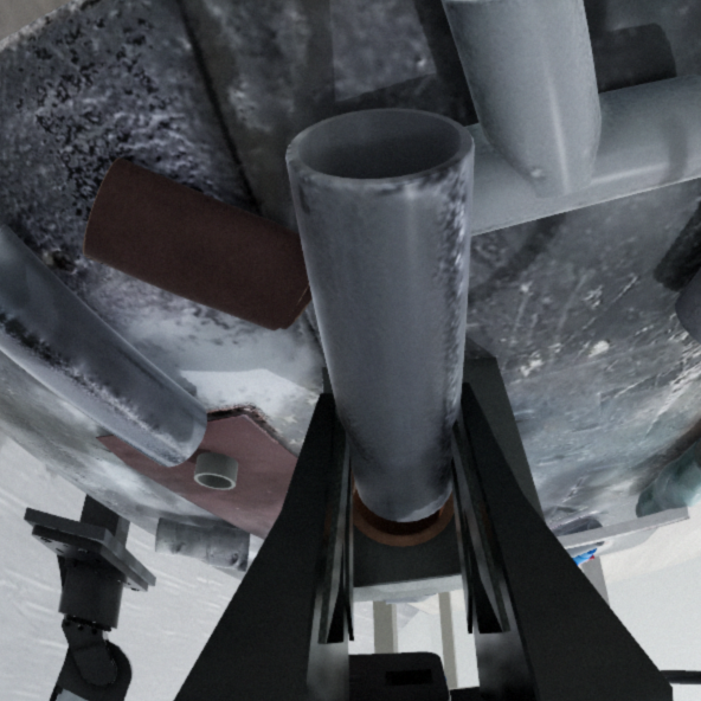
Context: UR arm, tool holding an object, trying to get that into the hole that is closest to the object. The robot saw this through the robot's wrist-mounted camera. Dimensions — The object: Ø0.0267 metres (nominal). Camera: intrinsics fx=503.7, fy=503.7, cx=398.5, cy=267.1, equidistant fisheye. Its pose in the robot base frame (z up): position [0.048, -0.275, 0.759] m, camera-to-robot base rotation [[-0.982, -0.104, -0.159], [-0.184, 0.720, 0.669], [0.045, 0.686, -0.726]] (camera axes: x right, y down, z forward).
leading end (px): (404, 478)
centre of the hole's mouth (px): (400, 492)
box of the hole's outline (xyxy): [353, 451, 446, 535]
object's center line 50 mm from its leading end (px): (395, 361)
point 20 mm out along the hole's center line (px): (407, 465)
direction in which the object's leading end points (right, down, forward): [0.04, 0.78, 0.62]
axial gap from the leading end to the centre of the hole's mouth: 15.4 mm
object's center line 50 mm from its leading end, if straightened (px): (431, 378)
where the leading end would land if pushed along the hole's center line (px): (399, 498)
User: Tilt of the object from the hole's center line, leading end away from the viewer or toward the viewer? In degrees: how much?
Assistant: toward, 3 deg
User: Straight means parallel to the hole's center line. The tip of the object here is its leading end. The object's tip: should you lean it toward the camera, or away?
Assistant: away
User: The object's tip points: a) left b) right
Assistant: b
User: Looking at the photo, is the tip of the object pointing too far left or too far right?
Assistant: It's pointing too far right.
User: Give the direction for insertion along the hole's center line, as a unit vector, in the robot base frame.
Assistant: [-0.09, 1.00, 0.00]
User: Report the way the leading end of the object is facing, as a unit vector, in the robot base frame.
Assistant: [-0.22, 0.97, 0.09]
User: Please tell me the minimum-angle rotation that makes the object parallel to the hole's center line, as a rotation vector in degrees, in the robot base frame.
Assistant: [-5, 0, -8]
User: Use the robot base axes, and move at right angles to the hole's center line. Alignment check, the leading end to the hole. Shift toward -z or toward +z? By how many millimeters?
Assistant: -z, 1.9 mm
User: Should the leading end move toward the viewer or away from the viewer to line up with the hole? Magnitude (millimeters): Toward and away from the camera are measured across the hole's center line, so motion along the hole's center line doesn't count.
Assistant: away, 1.9 mm
